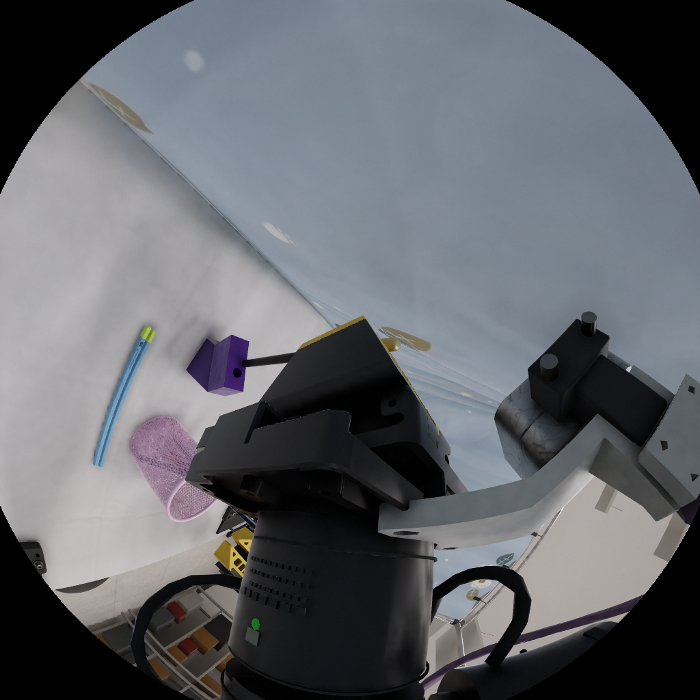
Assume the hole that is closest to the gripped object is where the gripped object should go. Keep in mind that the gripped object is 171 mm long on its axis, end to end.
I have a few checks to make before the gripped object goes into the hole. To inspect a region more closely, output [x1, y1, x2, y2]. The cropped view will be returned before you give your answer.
[190, 320, 290, 420]
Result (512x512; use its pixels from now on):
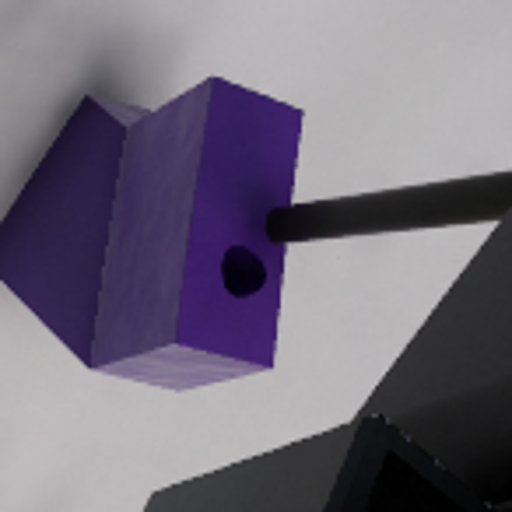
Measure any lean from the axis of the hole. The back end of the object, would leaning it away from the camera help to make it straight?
Yes
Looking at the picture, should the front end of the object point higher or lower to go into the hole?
lower
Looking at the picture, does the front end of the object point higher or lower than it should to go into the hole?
higher
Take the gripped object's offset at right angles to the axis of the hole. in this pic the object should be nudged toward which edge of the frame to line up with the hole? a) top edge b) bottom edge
b
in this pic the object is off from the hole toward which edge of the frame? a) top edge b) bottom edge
a
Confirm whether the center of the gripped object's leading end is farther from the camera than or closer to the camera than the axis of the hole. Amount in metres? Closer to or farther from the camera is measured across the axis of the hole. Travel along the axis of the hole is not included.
farther, 0.0096 m
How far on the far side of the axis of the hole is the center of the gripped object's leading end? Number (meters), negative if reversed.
0.0096
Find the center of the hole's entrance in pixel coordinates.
[242, 271]
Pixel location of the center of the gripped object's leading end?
[281, 226]
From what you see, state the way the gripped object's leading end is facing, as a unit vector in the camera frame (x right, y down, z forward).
[-0.74, 0.10, 0.67]
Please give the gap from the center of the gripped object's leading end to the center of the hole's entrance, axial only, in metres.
0.0037 m
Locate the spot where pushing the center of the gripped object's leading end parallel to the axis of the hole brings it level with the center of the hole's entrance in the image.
[271, 229]
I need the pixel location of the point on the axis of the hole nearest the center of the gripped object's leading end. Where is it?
[252, 268]
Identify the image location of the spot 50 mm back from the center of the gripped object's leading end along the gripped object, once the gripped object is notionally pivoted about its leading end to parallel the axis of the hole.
[440, 163]
